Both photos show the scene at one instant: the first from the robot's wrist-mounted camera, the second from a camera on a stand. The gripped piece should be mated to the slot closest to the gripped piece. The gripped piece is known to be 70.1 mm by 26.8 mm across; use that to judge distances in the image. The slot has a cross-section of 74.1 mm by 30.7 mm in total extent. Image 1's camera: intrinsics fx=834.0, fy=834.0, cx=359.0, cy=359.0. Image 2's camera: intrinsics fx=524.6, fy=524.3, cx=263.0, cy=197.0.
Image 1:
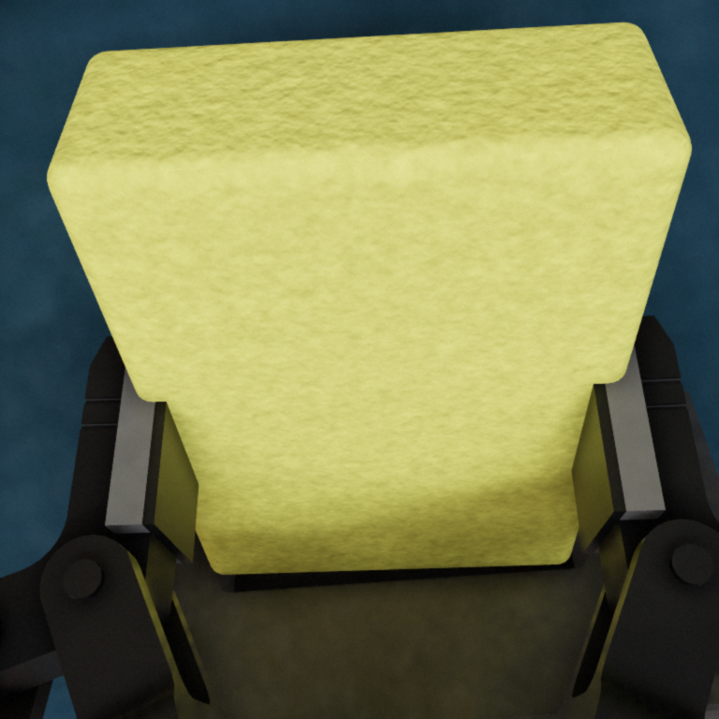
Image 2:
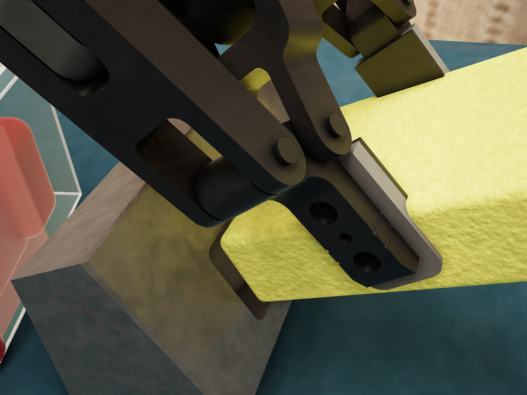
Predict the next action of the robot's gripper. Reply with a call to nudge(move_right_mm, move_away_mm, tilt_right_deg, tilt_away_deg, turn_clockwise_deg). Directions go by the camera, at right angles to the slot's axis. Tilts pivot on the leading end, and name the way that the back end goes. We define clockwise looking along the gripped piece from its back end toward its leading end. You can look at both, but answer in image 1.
nudge(1.8, 1.6, -2, -1, -2)
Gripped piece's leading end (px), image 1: (388, 513)
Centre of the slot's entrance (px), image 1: (396, 510)
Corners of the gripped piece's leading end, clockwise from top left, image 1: (226, 465), (548, 454), (569, 567), (213, 578)
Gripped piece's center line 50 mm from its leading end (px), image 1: (378, 357)
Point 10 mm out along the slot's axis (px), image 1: (393, 486)
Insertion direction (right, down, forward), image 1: [0.09, 0.62, 0.78]
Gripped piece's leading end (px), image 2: (278, 203)
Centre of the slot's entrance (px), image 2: (275, 210)
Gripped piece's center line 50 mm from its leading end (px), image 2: (417, 173)
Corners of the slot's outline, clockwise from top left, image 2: (286, 118), (323, 179), (261, 324), (205, 255)
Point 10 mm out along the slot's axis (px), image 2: (298, 205)
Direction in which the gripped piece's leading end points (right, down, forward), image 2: [-0.79, 0.18, 0.59]
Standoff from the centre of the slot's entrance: 2 mm
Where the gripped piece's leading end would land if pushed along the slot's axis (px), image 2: (274, 204)
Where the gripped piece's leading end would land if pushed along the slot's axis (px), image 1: (388, 518)
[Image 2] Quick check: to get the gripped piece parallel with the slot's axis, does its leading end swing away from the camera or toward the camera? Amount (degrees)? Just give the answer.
Toward, 1 degree
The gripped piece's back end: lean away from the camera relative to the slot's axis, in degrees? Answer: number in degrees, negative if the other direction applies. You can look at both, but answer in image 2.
-1
